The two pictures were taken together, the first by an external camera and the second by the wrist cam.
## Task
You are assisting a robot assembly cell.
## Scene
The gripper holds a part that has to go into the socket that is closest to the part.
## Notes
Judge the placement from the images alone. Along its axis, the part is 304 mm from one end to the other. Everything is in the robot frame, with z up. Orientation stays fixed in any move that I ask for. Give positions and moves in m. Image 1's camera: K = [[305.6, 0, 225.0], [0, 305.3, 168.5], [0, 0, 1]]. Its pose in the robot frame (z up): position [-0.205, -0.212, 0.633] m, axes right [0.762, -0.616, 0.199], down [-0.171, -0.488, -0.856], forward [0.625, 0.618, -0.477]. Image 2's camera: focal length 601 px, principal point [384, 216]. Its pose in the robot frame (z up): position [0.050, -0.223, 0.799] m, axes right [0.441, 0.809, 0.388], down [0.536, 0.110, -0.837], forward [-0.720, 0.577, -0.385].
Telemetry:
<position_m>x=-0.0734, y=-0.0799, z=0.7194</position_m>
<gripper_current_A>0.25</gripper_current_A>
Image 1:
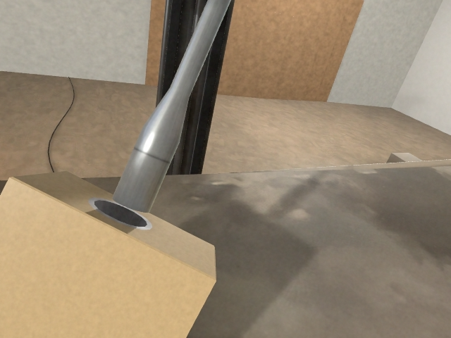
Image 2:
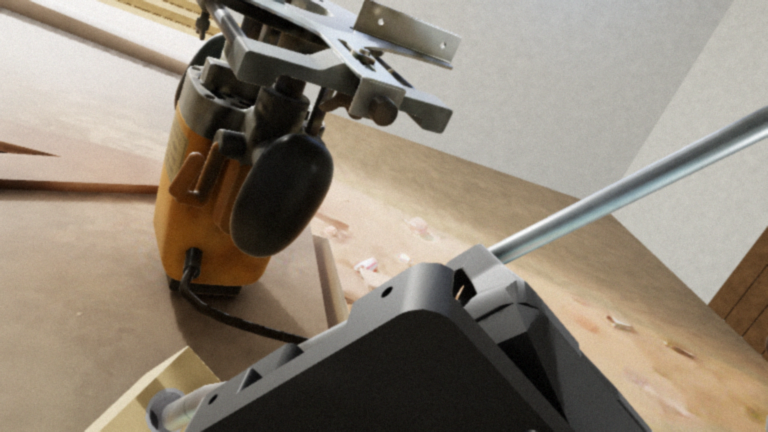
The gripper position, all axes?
x=-0.0734, y=-0.0799, z=0.7194
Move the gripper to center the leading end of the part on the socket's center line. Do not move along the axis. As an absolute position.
x=-0.0762, y=-0.0811, z=0.7212
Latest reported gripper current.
0.25 A
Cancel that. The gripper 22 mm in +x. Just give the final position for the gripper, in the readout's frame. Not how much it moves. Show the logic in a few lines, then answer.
Now at x=-0.0734, y=-0.0799, z=0.7194
Move by x=0.0220, y=0.0000, z=0.0000
x: -0.0734 + 0.0220 = -0.0514
y: -0.0799 + 0.0000 = -0.0799
z: 0.7194 + 0.0000 = 0.7194
Answer: x=-0.0514, y=-0.0799, z=0.7194
